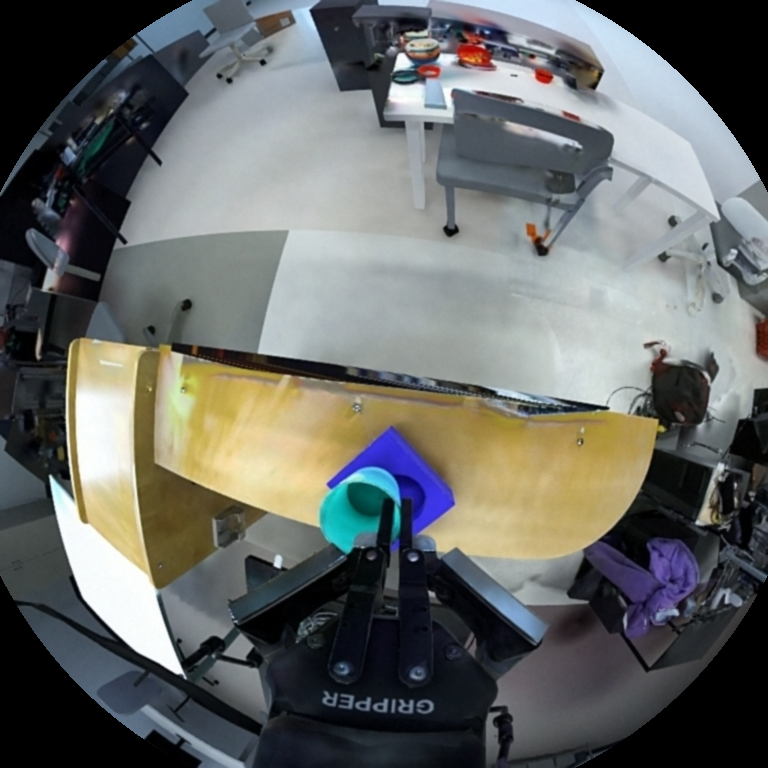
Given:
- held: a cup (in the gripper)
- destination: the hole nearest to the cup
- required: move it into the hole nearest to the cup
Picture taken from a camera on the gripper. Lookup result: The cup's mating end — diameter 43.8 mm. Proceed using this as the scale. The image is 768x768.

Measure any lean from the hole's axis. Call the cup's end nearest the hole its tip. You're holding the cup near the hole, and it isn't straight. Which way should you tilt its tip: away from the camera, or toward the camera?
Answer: toward
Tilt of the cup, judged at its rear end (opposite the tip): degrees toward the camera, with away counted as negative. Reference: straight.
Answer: 7°
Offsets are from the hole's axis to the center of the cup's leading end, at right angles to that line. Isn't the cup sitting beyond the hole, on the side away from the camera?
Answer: No
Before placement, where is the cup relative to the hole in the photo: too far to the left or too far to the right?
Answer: It's too far to the left.
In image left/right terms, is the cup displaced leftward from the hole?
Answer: Yes
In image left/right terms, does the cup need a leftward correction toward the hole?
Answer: No
